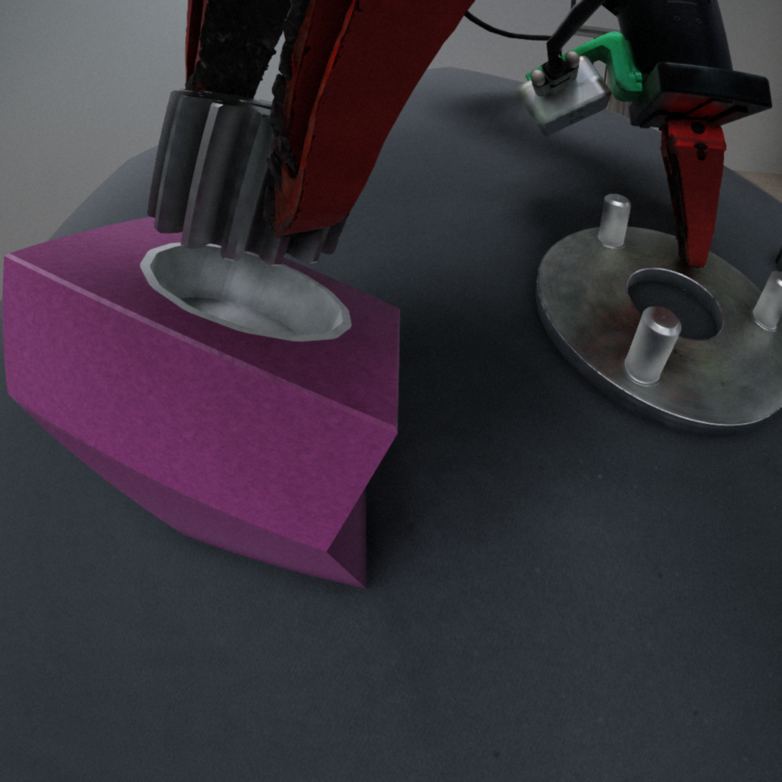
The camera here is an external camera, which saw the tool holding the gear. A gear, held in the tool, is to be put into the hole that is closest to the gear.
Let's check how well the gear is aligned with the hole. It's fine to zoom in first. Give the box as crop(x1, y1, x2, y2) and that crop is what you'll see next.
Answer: crop(20, 10, 420, 410)
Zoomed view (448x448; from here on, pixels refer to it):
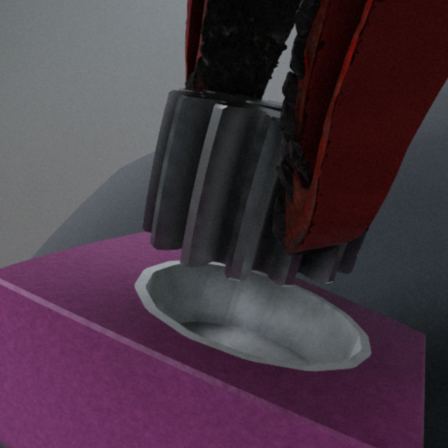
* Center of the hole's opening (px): (257, 305)
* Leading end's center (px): (250, 236)
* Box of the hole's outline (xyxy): [147, 263, 360, 363]
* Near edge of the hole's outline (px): (246, 353)
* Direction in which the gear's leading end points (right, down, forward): [-0.38, 0.72, 0.58]
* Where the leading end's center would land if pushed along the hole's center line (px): (231, 294)
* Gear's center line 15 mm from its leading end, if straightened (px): (279, 164)
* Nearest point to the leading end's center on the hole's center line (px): (278, 247)
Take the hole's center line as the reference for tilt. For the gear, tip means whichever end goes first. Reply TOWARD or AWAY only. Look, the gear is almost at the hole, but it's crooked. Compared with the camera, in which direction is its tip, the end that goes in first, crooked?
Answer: AWAY
